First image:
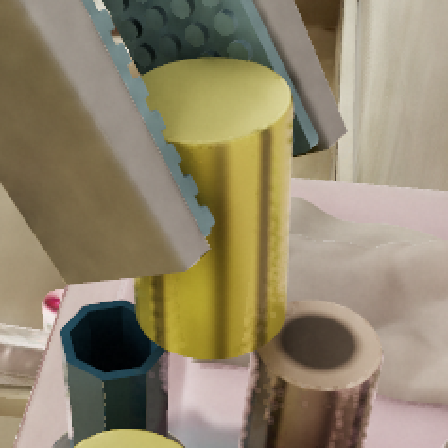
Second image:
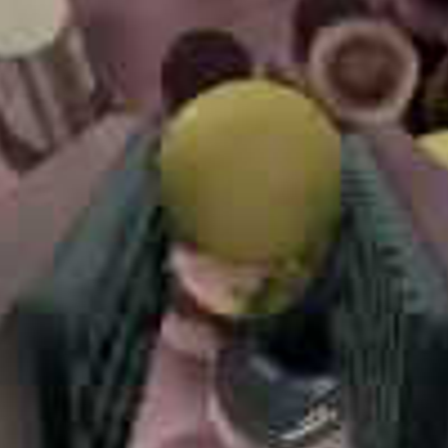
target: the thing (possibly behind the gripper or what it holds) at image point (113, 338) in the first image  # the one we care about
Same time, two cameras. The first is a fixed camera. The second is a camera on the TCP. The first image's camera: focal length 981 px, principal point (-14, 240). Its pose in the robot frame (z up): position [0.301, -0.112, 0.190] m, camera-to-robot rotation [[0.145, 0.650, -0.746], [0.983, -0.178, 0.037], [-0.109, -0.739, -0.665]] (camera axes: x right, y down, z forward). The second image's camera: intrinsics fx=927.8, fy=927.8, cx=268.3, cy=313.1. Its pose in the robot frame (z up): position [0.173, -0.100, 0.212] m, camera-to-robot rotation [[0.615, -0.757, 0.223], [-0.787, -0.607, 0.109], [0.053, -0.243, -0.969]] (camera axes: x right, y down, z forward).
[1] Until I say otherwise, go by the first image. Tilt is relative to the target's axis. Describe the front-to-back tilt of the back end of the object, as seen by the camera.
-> Leaning away from the camera
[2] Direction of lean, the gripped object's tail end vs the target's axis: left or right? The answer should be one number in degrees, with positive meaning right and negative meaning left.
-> -3
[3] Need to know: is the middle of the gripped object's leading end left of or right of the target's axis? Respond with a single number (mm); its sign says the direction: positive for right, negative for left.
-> 13.8
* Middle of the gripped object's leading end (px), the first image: (209, 309)
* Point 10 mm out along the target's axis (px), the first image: (111, 290)
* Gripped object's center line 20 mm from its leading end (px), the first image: (206, 196)
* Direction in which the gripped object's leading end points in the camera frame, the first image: [0.16, 0.78, 0.61]
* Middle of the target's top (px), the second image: (305, 329)
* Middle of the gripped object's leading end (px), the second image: (248, 246)
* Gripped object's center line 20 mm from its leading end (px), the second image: (250, 208)
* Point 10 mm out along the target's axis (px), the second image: (312, 312)
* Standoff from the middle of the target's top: 5.8 mm
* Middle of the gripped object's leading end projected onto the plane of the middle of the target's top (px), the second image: (246, 259)
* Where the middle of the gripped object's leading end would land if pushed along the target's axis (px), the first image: (208, 336)
